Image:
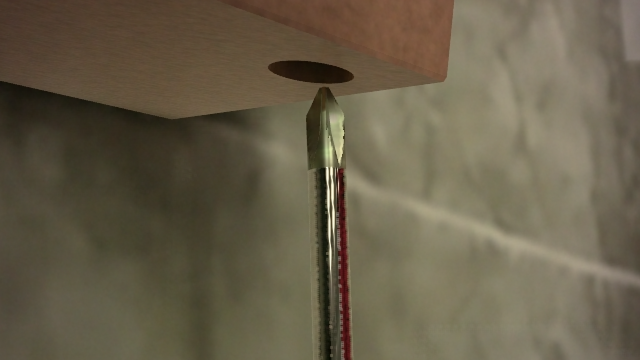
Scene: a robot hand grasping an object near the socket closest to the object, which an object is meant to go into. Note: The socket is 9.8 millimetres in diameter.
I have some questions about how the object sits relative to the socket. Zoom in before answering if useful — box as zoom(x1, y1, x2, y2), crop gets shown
zoom(100, 0, 450, 350)
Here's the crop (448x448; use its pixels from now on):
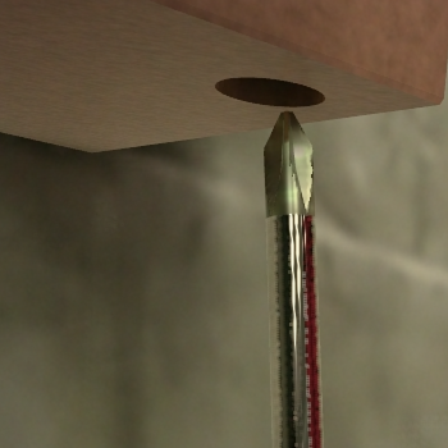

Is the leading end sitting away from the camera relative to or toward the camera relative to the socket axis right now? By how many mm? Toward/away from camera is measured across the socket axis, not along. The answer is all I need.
away, 1.9 mm

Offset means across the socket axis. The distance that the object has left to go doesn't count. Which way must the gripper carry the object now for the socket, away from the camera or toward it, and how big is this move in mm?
Toward the camera, 1.9 mm.

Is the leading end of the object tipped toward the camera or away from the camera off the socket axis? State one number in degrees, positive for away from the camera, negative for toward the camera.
+4

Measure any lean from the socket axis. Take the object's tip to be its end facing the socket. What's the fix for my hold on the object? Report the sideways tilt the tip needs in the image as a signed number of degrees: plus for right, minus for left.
8°

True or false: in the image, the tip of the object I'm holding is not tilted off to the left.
False

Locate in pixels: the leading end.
[286, 112]

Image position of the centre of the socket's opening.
[270, 93]

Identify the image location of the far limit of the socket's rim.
[269, 105]

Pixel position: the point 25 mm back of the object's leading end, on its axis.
[296, 393]

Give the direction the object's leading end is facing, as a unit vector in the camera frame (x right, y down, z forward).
[-0.03, -0.99, 0.16]

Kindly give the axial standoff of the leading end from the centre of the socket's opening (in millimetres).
1.1 mm

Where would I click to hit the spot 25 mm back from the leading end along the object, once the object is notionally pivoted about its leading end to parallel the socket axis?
[255, 390]

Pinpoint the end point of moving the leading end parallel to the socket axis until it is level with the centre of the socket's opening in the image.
[288, 100]
